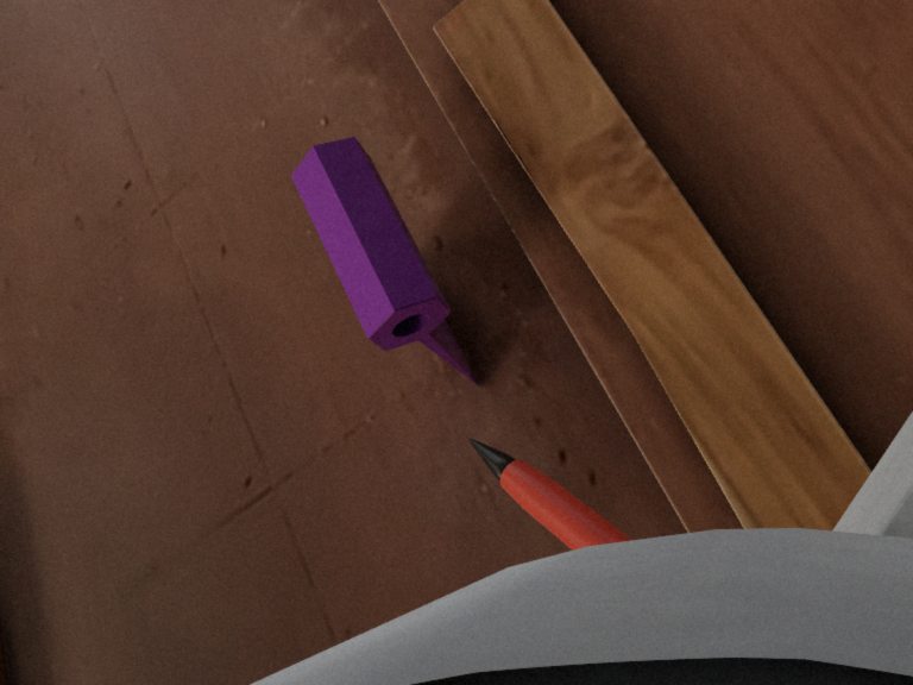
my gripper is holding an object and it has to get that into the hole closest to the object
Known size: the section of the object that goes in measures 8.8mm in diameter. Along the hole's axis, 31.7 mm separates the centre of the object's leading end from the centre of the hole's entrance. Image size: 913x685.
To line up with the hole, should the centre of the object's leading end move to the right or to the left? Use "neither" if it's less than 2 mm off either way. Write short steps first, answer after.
Leading end at (469, 439), hole at (410, 325)
Gap along the axis ≈ 31.7 mm
Pushed straight in, it lands at (413, 327)
Its miss has a component of 1.7 px to the right
Scale that way ≈ 4.1 px/mm
Offset = 1.7 / 4.1 = 0.4 mm
Answer: neither

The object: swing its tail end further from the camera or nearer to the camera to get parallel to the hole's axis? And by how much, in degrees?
Further, 18°

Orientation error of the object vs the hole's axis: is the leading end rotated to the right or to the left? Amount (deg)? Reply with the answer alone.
Left, 21°
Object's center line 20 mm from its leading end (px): (531, 488)
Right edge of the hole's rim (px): (428, 316)
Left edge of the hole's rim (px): (392, 334)
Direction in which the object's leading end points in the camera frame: [-0.66, -0.47, 0.59]
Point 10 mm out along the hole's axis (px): (427, 359)
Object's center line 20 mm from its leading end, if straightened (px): (508, 517)
